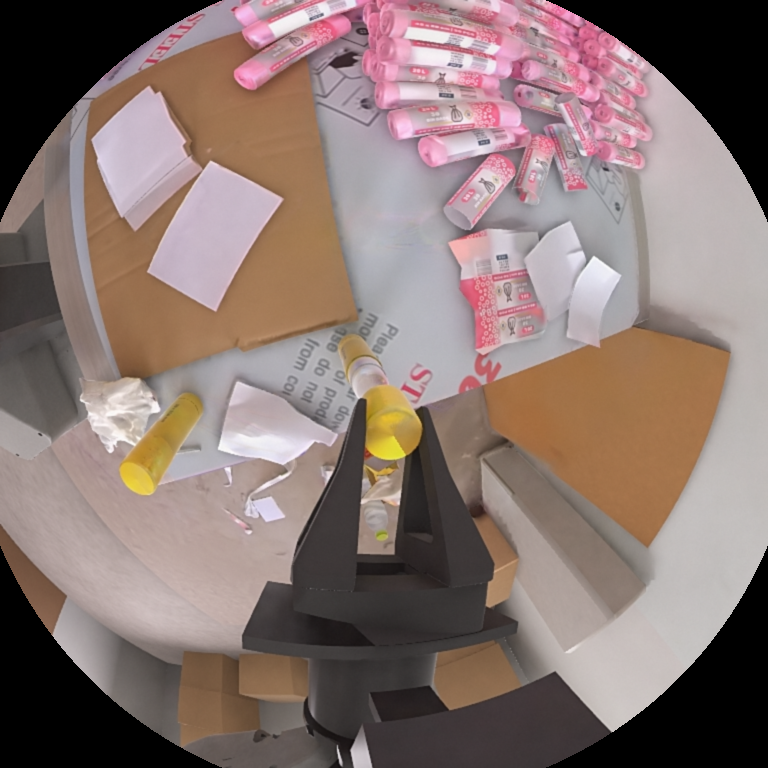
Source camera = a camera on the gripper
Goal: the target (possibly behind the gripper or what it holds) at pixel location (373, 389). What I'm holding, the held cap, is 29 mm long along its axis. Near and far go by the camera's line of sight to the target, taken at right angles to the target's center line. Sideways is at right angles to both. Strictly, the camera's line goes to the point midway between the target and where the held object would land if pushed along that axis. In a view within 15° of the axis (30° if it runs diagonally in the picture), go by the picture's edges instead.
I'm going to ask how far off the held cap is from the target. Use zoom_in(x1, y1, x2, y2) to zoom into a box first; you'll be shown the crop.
zoom_in(340, 350, 450, 460)
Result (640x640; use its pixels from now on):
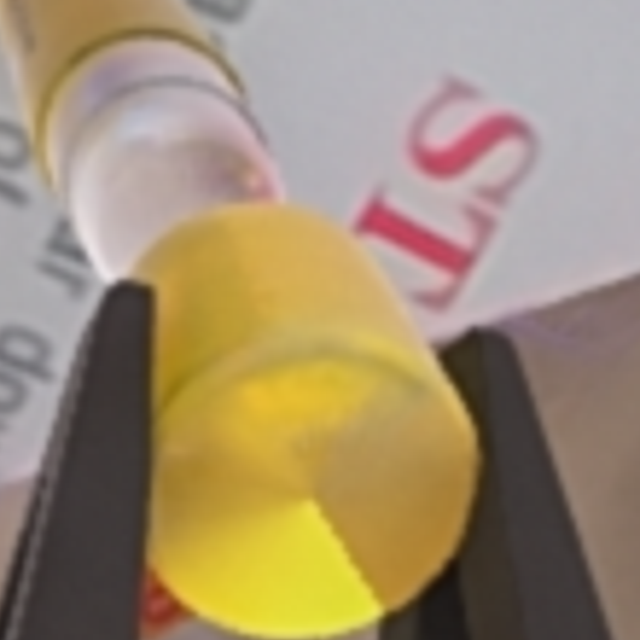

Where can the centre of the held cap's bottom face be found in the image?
(253, 340)

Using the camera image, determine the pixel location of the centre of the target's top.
(192, 232)

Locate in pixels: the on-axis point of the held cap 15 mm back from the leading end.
(281, 414)

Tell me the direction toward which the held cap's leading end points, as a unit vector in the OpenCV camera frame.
[-0.15, -0.32, 0.94]

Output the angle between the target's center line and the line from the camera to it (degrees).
25

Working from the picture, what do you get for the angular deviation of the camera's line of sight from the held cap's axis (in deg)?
25

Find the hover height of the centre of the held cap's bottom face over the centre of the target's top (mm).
17.6

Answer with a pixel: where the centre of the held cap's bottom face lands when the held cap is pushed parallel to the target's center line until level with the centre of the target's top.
(212, 261)

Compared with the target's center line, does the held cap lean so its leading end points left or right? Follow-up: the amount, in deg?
3 degrees right

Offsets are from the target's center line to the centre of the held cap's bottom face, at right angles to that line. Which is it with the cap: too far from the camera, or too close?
Too far from the camera, 3.8 mm.

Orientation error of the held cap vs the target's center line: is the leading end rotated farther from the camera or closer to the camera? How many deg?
4 degrees farther
